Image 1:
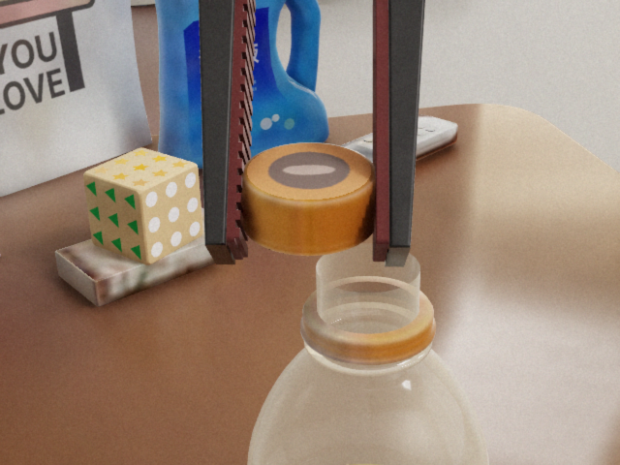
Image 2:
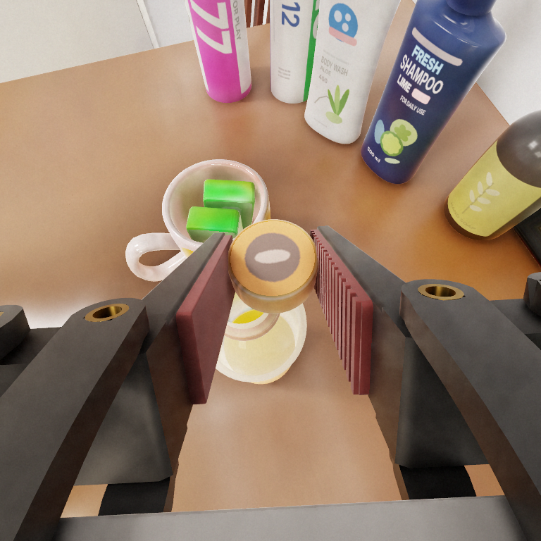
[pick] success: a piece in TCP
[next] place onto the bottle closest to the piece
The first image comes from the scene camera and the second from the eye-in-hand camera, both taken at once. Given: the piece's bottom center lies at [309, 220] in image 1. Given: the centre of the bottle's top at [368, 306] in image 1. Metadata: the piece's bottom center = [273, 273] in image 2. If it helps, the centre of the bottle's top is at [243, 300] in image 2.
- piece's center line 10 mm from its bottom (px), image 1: [309, 183]
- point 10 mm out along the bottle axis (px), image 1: [368, 271]
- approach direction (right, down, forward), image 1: [0.02, 0.90, 0.44]
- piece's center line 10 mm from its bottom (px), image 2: [272, 261]
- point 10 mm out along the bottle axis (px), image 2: [241, 294]
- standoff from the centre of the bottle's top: 25.8 mm
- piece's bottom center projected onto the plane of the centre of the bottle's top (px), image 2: [274, 292]
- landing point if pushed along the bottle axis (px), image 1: [312, 312]

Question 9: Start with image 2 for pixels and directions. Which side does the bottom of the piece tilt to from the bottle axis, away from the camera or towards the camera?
towards

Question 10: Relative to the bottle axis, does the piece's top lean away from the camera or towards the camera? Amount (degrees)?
away, 5°
